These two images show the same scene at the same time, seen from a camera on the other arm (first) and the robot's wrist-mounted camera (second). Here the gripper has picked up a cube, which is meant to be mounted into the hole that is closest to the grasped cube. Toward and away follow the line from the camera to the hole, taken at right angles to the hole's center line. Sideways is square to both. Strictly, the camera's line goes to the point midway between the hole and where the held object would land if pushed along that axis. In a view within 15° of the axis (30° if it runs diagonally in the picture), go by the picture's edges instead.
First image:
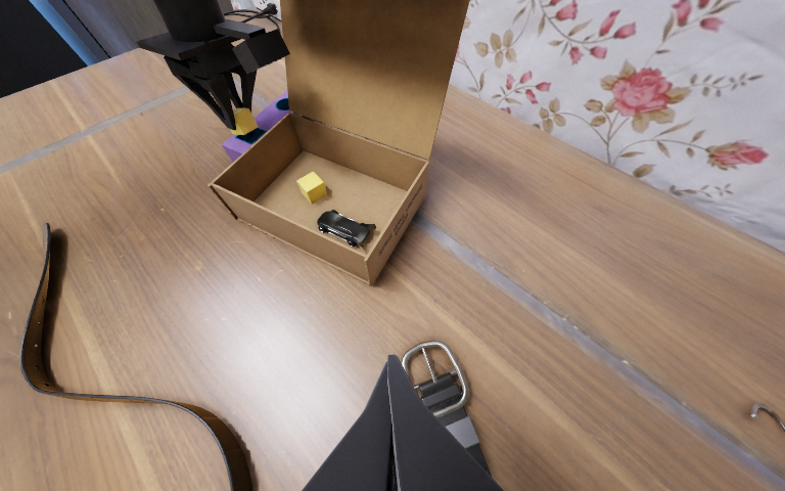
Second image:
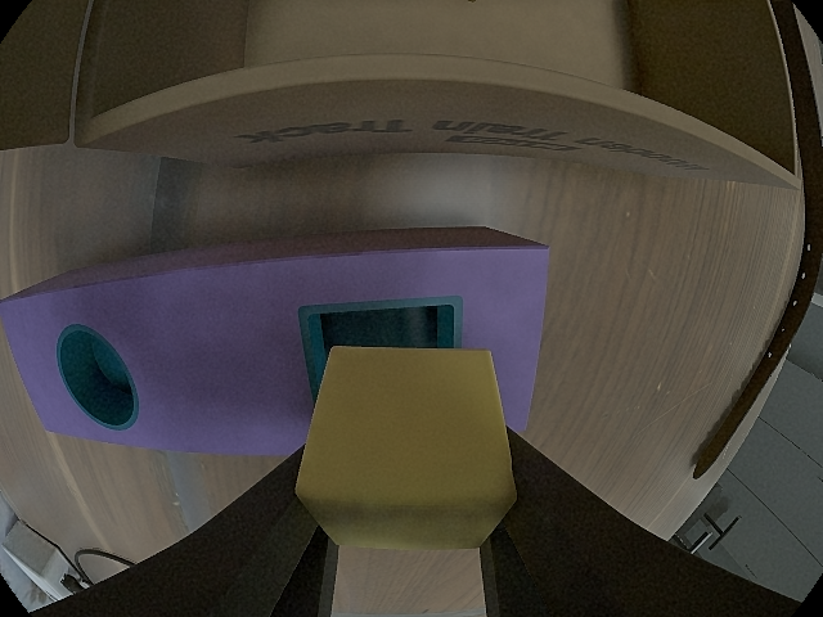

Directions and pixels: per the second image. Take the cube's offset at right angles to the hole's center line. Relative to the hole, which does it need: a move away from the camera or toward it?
toward

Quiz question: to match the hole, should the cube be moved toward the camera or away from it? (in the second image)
Toward it

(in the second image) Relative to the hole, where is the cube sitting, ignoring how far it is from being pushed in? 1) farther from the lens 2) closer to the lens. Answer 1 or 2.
1

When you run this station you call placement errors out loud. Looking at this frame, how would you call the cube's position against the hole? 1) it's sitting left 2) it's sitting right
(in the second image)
2

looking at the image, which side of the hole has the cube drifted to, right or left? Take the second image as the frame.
right

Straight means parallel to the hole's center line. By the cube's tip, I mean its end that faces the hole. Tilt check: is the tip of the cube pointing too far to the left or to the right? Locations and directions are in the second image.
right

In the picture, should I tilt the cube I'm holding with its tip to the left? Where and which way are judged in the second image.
Yes

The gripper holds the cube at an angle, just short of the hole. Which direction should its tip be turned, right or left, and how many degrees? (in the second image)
Left, 11.2 degrees

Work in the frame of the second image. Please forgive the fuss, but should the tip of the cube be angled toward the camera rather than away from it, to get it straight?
No

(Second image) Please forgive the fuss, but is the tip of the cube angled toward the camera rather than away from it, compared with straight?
Yes

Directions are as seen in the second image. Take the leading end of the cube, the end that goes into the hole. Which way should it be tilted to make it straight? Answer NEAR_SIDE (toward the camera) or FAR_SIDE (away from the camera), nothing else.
FAR_SIDE
